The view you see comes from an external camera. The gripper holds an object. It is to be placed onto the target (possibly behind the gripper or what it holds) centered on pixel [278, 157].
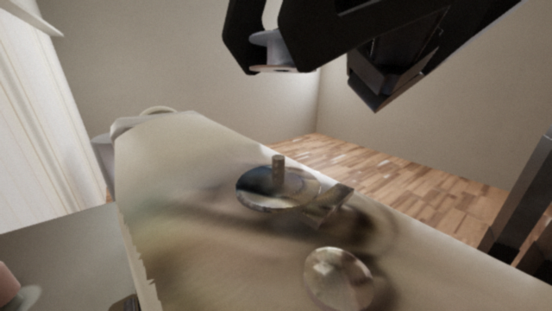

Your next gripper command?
Tilt the object's upper end 4.1 degrees nearer to the camera, pivoting on its bottom. Shift the object 1.1 mm to the left and 7.9 mm further from the camera. Then slide it straight on.
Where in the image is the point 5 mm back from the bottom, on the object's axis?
(283, 53)
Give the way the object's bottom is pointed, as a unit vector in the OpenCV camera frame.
[-0.02, 0.94, 0.33]
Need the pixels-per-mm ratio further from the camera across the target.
1.0
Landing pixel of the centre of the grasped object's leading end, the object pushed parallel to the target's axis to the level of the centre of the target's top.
(280, 165)
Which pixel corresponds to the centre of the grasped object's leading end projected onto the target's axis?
(279, 70)
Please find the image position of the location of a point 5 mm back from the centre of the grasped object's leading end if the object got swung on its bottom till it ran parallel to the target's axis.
(283, 52)
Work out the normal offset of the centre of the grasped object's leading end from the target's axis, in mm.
8.0
